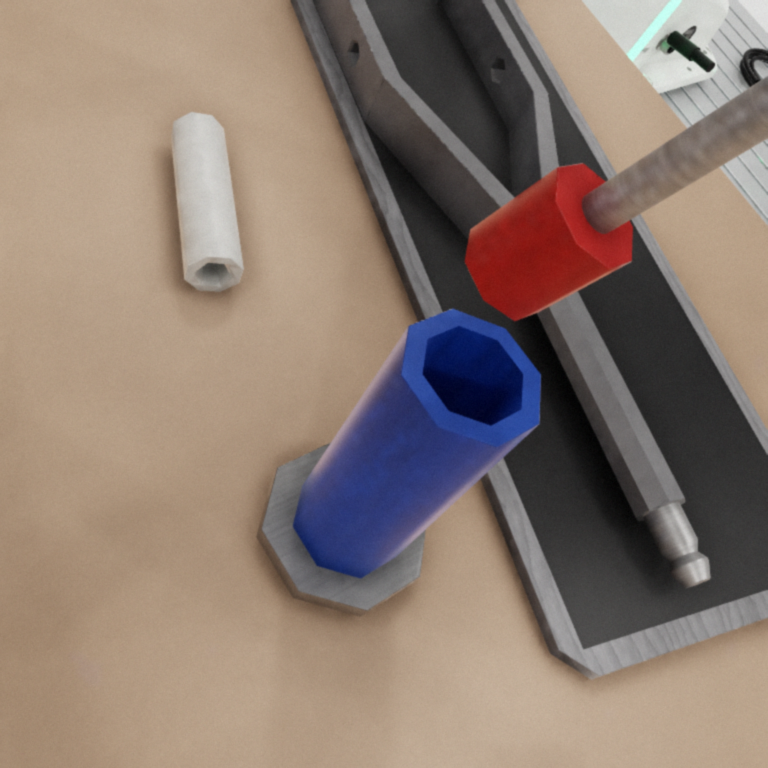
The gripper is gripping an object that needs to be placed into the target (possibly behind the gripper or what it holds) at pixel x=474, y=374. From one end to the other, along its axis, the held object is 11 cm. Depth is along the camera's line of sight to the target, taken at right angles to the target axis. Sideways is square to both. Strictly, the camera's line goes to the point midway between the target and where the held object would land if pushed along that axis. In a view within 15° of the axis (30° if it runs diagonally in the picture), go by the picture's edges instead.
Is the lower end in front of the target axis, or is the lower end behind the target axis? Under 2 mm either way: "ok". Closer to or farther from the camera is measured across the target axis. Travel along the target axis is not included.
Behind

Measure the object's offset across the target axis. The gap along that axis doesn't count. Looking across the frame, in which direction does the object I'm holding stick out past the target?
To the left.

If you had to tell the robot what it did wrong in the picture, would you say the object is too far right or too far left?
I'd say it's too far left.

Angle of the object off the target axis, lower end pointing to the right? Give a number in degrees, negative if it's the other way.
-17.0

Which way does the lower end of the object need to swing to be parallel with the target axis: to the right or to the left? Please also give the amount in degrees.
Right, 17.0 deg

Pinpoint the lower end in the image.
[503, 272]

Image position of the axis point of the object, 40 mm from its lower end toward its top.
[703, 147]

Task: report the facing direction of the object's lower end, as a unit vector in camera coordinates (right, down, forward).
[-0.59, 0.33, 0.74]

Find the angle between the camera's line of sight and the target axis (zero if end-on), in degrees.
43.3 deg

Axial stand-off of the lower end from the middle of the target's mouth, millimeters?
23 mm

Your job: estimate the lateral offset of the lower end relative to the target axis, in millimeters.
8 mm
